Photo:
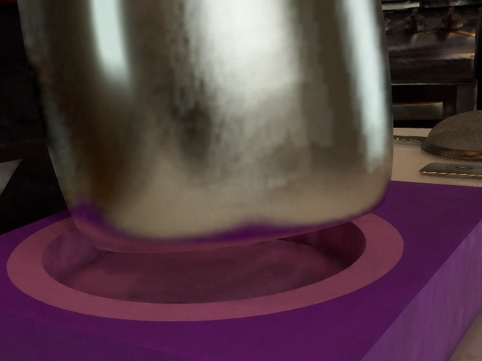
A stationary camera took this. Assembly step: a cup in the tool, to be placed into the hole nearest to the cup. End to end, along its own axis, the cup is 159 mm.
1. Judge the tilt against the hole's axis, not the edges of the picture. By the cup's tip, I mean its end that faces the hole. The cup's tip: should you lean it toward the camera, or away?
away

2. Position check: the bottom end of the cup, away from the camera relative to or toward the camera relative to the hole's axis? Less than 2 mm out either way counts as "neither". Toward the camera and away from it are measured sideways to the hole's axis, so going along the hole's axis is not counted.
Toward

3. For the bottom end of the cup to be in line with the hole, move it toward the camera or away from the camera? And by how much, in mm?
Away, 8.6 mm
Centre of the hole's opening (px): (201, 240)
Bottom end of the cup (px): (233, 219)
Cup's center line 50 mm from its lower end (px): (204, 24)
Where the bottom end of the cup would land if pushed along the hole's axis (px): (234, 249)
